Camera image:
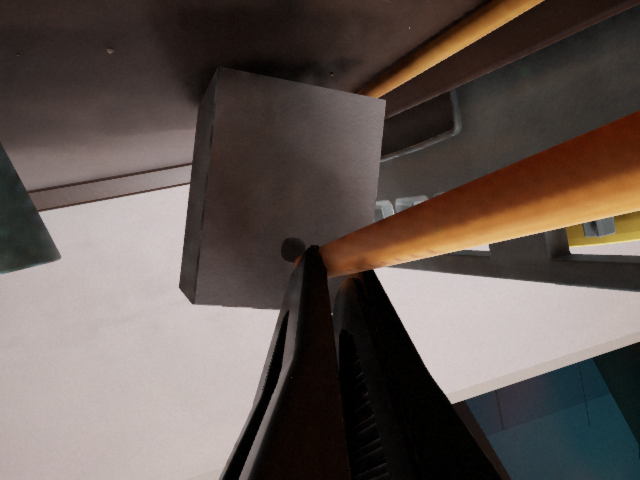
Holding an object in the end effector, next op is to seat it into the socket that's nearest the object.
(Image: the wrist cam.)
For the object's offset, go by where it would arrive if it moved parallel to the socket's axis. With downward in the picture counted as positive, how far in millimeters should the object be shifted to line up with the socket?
-4.1 mm

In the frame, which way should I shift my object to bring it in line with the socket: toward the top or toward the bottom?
top

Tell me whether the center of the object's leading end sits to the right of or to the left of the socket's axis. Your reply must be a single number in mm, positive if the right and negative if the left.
-5.7

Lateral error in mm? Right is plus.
-5.7 mm

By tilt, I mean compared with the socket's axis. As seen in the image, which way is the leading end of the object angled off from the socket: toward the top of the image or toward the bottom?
bottom

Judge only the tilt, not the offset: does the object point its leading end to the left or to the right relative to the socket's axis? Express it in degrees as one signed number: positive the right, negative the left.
2

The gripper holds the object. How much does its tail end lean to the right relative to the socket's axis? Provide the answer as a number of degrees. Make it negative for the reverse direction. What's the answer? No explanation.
-2
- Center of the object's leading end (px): (305, 268)
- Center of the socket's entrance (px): (293, 249)
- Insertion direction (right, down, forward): [-0.31, -0.01, 0.95]
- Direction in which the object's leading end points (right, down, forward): [-0.28, 0.13, 0.95]
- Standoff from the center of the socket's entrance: 32.3 mm
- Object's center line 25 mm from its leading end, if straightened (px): (337, 275)
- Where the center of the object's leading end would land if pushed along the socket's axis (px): (276, 263)
